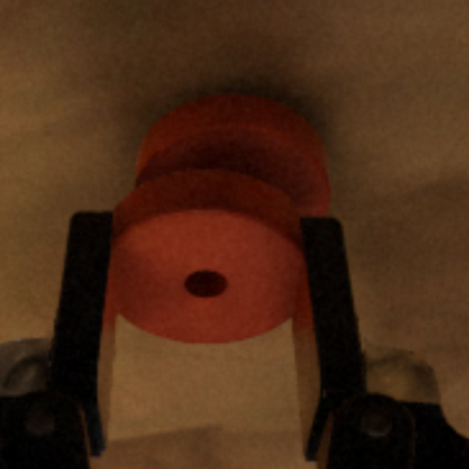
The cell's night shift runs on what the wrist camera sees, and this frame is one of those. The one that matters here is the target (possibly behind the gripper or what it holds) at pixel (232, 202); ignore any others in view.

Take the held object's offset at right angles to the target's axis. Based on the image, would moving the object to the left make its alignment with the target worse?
Yes
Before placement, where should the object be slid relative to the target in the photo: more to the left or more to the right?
It should be slid more to the right.
